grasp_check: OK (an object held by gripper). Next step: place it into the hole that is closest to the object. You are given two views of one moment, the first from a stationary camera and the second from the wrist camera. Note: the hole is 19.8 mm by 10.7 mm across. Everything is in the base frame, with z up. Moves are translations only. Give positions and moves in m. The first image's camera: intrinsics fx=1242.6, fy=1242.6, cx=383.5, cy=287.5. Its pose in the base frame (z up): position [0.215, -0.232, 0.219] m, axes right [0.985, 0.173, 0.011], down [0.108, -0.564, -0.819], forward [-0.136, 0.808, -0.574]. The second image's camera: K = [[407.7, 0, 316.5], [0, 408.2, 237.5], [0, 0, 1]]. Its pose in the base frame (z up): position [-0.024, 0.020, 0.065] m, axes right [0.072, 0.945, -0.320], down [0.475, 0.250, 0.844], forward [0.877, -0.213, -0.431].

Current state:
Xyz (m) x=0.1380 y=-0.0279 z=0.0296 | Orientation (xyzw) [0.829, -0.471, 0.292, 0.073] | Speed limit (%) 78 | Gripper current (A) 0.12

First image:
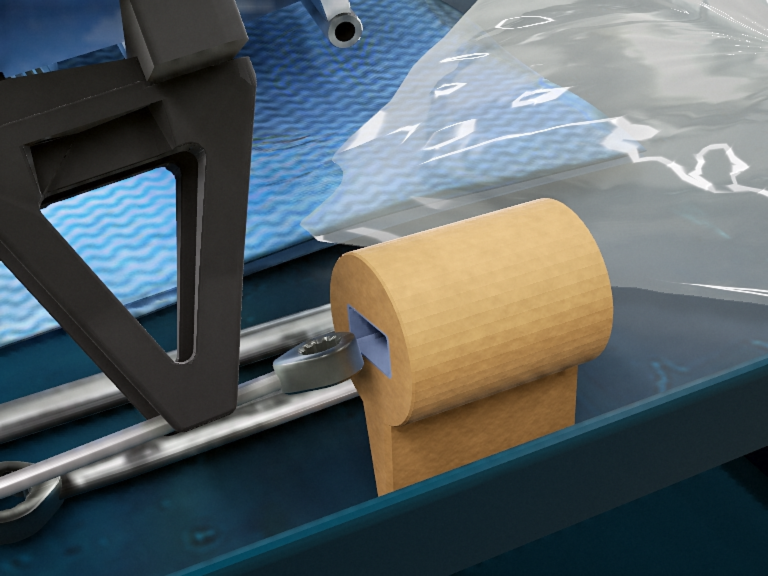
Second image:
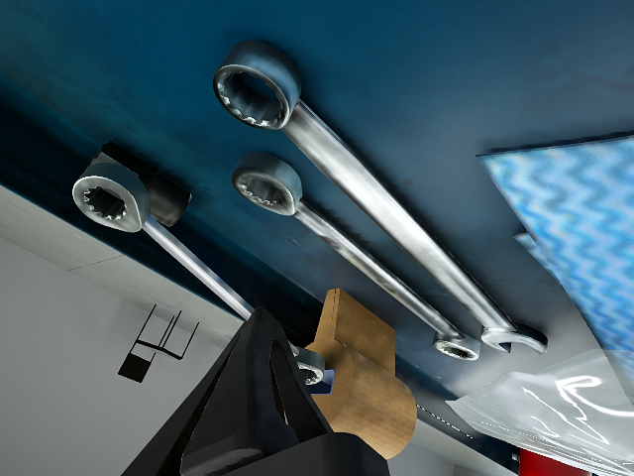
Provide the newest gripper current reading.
0.12 A
